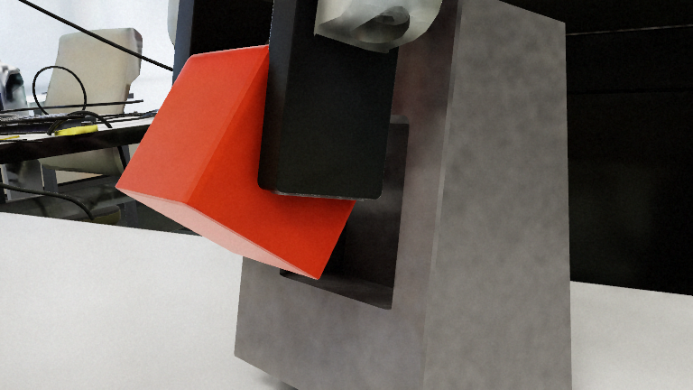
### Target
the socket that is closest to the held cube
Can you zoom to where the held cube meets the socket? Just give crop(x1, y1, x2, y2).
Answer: crop(150, 20, 510, 380)
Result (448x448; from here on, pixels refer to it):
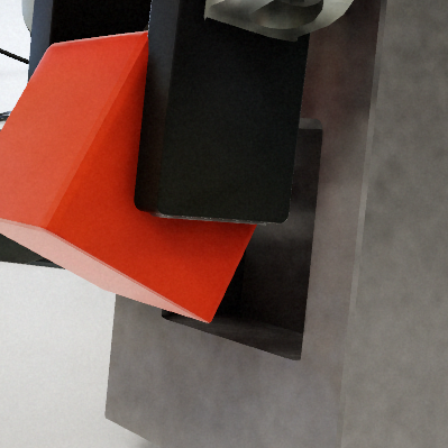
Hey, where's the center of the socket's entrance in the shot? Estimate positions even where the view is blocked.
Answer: [234, 228]
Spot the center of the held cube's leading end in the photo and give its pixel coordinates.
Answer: [197, 222]
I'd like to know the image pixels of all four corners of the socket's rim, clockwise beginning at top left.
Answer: [180, 116], [325, 118], [300, 363], [161, 317]
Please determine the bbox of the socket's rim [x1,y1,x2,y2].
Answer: [161, 116, 325, 363]
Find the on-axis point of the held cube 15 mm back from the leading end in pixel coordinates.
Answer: [124, 173]
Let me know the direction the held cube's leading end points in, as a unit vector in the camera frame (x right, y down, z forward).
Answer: [0.67, 0.46, 0.58]
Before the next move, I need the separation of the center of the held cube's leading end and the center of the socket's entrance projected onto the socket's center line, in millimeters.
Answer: 7
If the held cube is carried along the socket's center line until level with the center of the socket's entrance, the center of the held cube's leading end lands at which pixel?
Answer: [234, 224]
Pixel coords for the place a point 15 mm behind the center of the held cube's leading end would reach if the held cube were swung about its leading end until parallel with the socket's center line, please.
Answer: [112, 217]
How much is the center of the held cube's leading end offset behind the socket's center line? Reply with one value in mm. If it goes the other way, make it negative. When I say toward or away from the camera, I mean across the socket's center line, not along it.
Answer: 0
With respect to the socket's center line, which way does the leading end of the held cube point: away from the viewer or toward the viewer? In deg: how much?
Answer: 1° away
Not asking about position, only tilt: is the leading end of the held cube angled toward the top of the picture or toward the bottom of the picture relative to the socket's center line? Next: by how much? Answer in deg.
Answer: 25° down
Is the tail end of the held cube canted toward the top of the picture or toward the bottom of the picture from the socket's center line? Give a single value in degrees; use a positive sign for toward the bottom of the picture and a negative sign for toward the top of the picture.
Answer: -25
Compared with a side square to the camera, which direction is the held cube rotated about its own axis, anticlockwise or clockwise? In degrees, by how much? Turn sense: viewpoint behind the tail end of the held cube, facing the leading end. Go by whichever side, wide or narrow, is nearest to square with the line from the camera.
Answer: 13° anticlockwise
